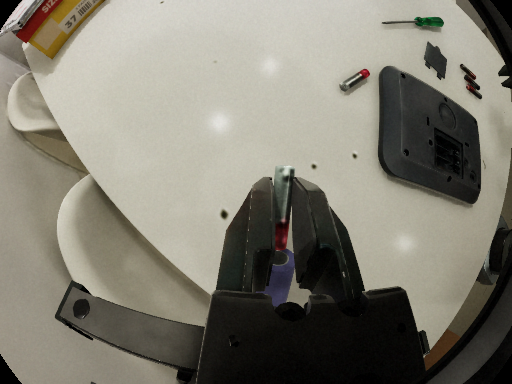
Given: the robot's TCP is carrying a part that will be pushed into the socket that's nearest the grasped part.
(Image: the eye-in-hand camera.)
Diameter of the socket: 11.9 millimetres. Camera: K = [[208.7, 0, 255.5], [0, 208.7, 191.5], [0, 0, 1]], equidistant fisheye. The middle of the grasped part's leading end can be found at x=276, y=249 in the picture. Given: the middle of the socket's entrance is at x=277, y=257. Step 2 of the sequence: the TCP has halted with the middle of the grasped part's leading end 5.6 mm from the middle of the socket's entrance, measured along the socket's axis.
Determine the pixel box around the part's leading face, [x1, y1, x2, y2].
[267, 246, 285, 253]

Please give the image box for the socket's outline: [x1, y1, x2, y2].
[266, 251, 287, 264]

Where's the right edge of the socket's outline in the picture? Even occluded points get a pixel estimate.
x=287, y=259

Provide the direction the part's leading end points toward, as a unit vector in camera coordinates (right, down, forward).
[-0.09, 0.99, 0.08]

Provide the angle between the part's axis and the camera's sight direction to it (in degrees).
70

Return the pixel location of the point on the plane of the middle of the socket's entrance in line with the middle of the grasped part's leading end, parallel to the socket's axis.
x=275, y=257

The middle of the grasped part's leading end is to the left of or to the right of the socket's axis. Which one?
left

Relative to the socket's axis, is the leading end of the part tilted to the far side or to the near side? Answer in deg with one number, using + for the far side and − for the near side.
-17

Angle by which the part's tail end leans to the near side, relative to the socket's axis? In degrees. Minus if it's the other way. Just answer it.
-17
